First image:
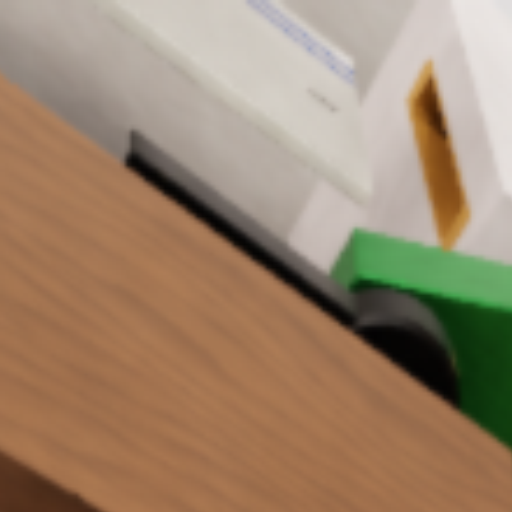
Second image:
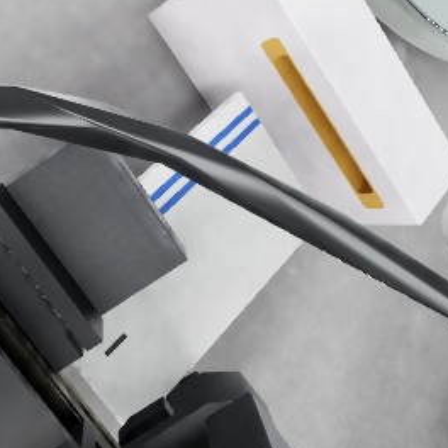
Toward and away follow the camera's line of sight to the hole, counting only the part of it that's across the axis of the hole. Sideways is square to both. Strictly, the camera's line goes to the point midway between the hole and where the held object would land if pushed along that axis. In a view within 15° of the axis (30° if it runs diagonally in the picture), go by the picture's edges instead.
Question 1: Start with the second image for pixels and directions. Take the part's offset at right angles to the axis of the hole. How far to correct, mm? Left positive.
-3.5 mm
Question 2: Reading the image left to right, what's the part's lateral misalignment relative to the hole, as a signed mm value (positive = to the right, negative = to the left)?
-3.5 mm
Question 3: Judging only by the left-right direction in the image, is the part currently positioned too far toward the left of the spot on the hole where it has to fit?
Yes
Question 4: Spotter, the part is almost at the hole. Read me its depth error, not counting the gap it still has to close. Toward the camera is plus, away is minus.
-5.9 mm
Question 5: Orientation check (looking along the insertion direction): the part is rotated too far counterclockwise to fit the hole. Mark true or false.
False
